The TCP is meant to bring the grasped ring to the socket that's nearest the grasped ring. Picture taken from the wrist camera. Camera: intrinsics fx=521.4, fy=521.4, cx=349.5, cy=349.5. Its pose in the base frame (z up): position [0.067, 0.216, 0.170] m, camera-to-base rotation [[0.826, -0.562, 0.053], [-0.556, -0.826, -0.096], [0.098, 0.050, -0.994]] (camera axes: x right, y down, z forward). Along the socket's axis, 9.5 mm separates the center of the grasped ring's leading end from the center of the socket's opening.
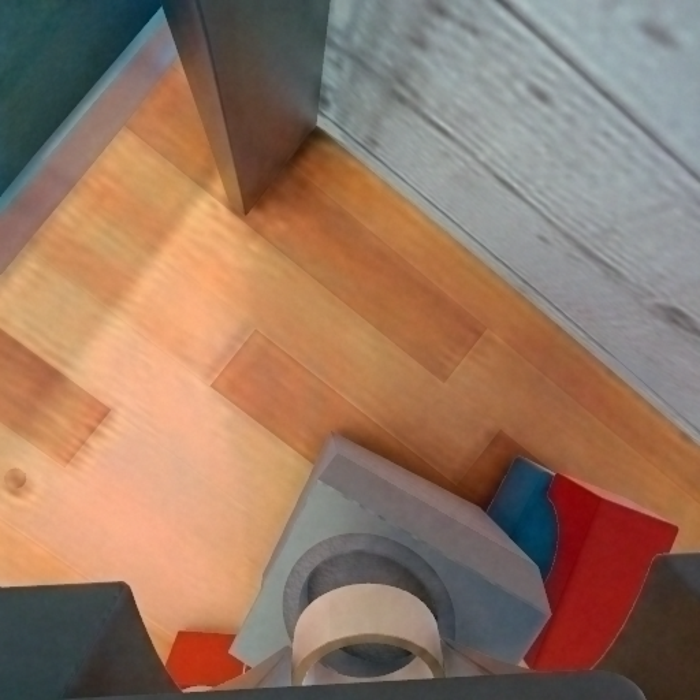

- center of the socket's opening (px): [366, 617]
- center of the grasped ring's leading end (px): [366, 636]
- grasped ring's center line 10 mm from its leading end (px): [367, 671]
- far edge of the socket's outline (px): [349, 677]
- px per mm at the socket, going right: 3.4
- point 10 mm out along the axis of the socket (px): [359, 639]
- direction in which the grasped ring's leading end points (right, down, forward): [-0.02, -0.38, 0.92]
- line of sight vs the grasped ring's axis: 51°
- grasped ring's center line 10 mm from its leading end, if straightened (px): [359, 661]
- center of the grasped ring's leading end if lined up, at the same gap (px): [359, 638]
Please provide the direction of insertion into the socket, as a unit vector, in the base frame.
[0.29, -0.12, -0.95]
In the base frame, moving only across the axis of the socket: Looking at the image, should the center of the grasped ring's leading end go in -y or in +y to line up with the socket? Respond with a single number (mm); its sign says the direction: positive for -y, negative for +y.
-0.4
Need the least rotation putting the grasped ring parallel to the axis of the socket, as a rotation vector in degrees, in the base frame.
[-19, -2, -6]
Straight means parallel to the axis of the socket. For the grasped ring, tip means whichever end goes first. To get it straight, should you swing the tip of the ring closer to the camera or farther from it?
farther
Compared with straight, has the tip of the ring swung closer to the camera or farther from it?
closer
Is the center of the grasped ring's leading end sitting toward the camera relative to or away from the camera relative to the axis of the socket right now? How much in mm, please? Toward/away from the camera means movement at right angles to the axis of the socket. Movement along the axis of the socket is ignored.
toward, 1.1 mm
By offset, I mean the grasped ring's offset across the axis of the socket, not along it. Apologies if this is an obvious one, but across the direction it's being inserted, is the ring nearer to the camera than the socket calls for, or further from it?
nearer
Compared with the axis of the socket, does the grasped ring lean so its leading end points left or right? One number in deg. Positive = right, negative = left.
-16
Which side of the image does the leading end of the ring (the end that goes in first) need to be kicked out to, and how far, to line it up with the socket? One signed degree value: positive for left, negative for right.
-16°
